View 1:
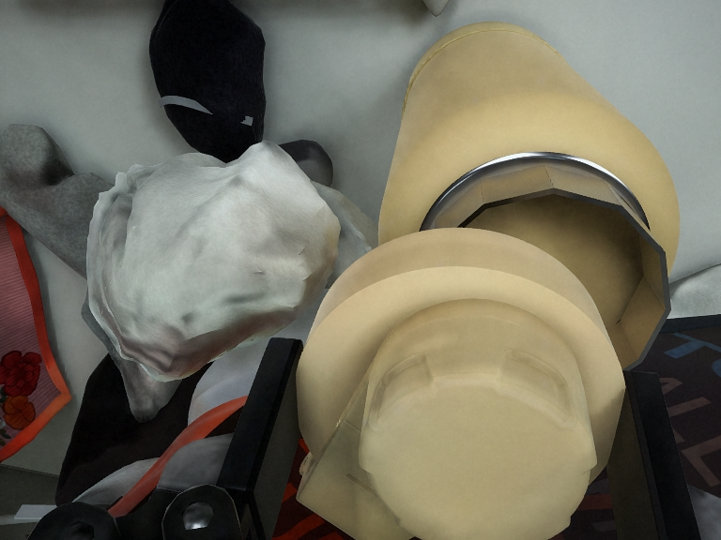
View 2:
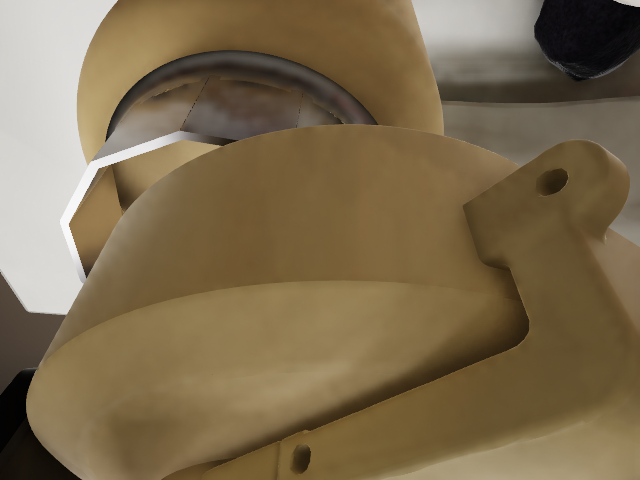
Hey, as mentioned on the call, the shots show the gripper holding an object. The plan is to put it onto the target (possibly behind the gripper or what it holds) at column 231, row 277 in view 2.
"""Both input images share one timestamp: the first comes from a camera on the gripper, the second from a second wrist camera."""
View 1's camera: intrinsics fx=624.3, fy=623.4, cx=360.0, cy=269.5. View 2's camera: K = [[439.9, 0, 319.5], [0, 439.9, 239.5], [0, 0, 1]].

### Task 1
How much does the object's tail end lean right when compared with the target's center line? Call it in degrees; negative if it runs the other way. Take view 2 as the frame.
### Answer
+0.9
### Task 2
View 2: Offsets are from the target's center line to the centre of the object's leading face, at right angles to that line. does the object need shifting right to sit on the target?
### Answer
no
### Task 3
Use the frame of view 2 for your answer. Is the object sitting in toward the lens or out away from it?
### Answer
in
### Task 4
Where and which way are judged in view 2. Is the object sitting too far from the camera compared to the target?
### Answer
No
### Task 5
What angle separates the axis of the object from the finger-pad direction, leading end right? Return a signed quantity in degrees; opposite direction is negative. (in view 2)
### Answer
+1.4
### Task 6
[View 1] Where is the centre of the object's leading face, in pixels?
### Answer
(453,360)
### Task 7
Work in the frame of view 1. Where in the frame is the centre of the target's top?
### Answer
(541,305)
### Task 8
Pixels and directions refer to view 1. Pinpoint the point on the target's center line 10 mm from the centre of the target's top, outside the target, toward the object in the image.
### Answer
(547,326)
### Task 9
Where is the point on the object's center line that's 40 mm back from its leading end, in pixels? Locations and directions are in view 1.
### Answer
(452,486)
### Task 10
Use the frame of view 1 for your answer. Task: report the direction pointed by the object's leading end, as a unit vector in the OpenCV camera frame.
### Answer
[0.14, -0.45, 0.89]
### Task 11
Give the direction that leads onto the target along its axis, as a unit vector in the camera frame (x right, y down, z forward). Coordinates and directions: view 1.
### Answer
[0.12, -0.45, 0.89]
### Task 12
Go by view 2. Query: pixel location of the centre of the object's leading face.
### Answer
(342,330)
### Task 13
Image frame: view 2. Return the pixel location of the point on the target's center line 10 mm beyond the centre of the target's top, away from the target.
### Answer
(220,319)
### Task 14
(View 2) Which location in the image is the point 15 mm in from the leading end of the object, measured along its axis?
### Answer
(341,431)
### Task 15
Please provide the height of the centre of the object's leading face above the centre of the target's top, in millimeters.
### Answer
17.0 mm
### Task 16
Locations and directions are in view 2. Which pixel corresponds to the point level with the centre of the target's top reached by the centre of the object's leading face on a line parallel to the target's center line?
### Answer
(344,250)
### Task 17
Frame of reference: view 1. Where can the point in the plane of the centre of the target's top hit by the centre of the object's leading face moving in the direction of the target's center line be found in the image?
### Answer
(452,323)
